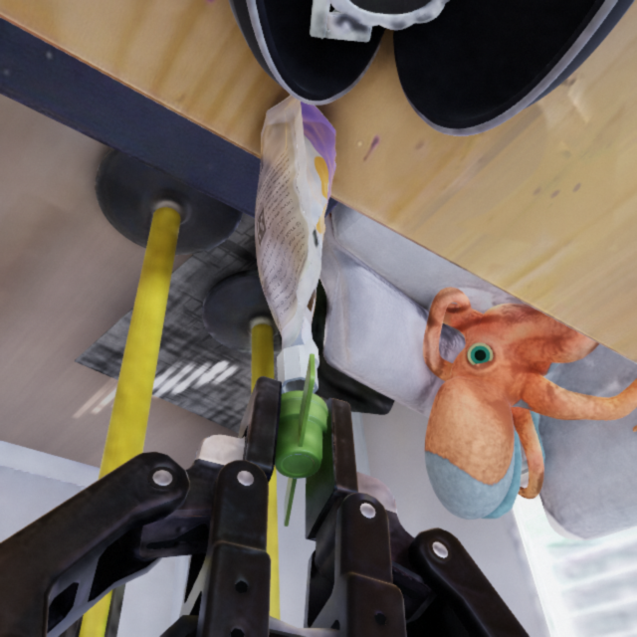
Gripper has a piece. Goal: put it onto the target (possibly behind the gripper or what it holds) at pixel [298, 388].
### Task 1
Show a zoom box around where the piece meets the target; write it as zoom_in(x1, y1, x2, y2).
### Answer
zoom_in(250, 340, 400, 490)
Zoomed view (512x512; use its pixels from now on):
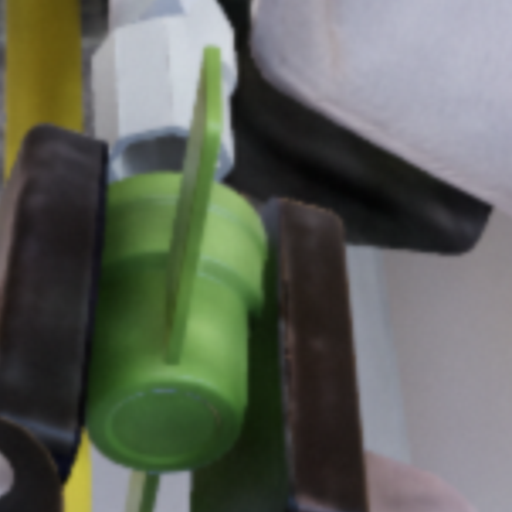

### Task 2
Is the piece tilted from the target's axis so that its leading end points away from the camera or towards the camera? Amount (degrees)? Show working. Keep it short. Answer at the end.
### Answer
Leading end at (163, 240)
20 mm back along its center line: (165, 430)
If it were straight, that would be at (176, 452)
The difference has a component of 19.5 px towards the camera
At about 5.57 px/mm, that's 19.5 / 5.57 = 3.5 mm
Its back end leans asin(3.5 / 20) = 10° that way, so its leading end points away from the camera
Final answer: 10° away

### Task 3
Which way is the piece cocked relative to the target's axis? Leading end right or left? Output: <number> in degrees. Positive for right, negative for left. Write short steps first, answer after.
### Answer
Leading end at (163, 240)
20 mm back along its center line: (165, 430)
If it were straight, that would be at (176, 452)
The difference has a component of 9.2 px left
At about 12.32 px/mm, that's 9.2 / 12.32 = 0.7 mm
Its back end leans asin(0.7 / 20) = 2° that way, so its leading end points right
Final answer: 2

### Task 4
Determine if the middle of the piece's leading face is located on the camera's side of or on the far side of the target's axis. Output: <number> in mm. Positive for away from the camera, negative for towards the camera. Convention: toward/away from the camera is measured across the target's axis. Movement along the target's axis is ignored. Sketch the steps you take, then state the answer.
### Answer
Leading end at (163, 240), target at (165, 165)
Gap along the axis ≈ 7.5 mm
Pushed straight on, it lands at (158, 168)
Its miss has a component of 2.7 px away from the camera
Scale that way ≈ 6.15 px/mm
Offset = 2.7 / 6.15 = 0.4 mm
Final answer: 0.4

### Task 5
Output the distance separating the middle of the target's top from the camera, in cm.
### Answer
18.2 cm

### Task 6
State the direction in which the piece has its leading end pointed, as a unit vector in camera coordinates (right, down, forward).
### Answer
[-0.04, -0.64, 0.77]
